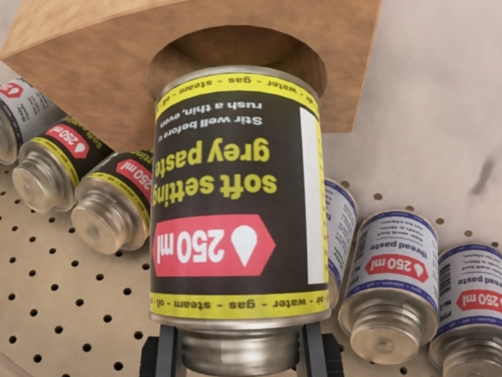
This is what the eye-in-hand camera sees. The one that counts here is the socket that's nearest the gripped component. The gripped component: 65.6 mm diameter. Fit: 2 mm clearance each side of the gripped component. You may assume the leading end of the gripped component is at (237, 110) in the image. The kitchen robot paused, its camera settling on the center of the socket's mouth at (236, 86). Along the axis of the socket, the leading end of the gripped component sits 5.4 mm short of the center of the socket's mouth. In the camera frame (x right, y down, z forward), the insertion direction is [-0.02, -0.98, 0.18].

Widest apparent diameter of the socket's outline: 182 px
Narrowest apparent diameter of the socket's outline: 102 px
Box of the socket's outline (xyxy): [145, 25, 327, 127]
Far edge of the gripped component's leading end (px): (237, 140)
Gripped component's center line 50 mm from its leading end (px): (238, 234)
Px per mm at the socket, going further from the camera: 1.4
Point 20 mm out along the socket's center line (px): (236, 132)
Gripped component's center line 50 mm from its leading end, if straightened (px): (238, 233)
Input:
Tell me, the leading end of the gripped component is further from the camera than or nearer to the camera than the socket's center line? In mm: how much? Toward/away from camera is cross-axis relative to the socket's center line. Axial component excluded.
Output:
Further, 9 mm
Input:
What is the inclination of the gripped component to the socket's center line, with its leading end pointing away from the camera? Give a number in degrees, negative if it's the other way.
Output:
-3.4
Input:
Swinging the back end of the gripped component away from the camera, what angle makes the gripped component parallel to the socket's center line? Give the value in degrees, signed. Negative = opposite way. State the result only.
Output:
-3.4
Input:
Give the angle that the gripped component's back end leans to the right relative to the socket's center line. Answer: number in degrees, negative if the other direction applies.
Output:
0.1
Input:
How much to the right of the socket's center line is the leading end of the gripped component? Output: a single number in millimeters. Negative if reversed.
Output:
0
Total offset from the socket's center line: 9 mm
